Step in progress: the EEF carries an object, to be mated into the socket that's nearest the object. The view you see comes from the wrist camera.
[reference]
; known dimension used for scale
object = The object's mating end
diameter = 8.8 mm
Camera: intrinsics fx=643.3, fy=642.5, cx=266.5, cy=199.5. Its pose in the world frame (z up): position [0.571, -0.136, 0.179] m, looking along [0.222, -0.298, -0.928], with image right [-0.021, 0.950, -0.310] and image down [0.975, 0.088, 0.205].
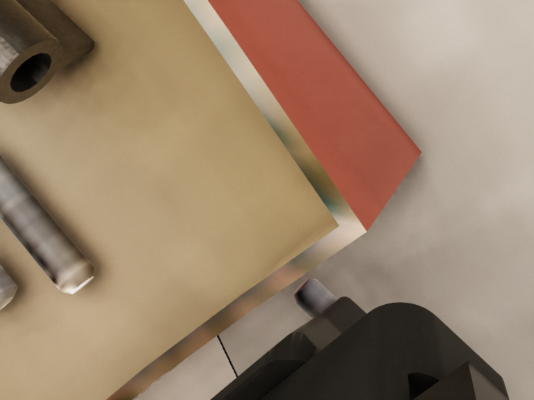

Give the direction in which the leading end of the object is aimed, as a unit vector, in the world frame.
[-0.67, -0.73, 0.11]

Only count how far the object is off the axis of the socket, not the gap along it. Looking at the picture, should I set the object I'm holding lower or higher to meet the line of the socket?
lower

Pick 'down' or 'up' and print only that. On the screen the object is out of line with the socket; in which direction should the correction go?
down

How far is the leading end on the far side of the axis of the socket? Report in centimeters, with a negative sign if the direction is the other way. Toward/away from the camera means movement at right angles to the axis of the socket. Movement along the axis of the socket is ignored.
-0.22

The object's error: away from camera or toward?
Toward the camera.

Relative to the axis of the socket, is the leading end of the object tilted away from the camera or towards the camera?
towards

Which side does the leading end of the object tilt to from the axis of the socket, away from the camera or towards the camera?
towards

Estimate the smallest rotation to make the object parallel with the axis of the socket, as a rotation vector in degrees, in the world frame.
[5, -4, 4]
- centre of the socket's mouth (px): (31, 72)
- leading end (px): (301, 286)
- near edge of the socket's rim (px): (21, 64)
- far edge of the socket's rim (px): (40, 80)
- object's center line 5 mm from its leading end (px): (314, 299)
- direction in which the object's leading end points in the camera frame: [-0.72, -0.70, -0.03]
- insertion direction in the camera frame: [-0.73, -0.68, 0.09]
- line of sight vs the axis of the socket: 63°

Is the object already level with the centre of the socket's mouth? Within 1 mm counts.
no
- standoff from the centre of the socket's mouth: 9.38 cm
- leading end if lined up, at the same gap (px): (278, 310)
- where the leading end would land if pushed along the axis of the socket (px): (50, 48)
